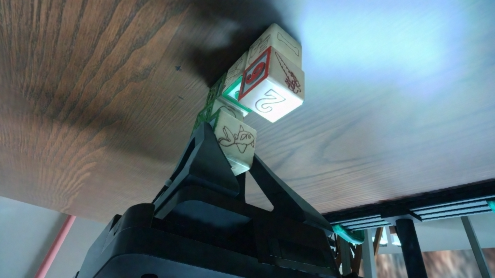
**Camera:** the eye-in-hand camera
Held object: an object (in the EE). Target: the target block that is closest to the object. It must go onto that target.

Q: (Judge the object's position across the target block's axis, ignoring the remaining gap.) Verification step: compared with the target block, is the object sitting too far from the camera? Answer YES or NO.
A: NO

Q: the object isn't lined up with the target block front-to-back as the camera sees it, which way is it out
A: forward, toward the camera

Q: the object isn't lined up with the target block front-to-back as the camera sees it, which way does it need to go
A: back, away from the camera

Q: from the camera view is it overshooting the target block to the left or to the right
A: to the left

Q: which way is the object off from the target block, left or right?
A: left
